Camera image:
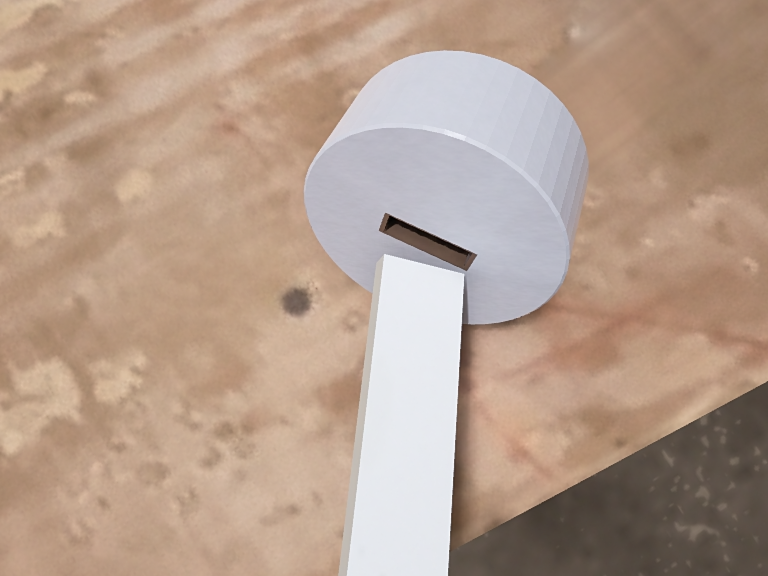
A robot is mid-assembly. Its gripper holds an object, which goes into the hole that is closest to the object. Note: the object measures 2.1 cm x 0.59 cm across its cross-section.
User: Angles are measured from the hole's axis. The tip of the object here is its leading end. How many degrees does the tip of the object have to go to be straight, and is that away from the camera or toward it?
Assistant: 11°, away from the camera

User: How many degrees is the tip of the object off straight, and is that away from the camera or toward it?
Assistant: 11°, toward the camera

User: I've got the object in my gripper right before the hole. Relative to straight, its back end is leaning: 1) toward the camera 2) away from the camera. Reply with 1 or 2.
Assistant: 2

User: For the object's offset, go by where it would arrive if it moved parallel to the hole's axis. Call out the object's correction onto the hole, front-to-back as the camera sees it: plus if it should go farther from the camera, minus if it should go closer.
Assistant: -4.5 mm

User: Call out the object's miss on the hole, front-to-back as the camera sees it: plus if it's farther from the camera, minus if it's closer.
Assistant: +4.5 mm

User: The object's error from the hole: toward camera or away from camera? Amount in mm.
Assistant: Away from camera, 4.5 mm.

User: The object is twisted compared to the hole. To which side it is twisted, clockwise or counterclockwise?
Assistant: Clockwise

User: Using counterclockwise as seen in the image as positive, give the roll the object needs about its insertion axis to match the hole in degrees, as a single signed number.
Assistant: 10

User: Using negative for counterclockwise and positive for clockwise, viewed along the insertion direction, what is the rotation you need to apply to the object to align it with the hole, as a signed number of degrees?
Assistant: -10°

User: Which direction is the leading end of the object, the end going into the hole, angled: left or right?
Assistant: left

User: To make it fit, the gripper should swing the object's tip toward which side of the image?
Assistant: Right
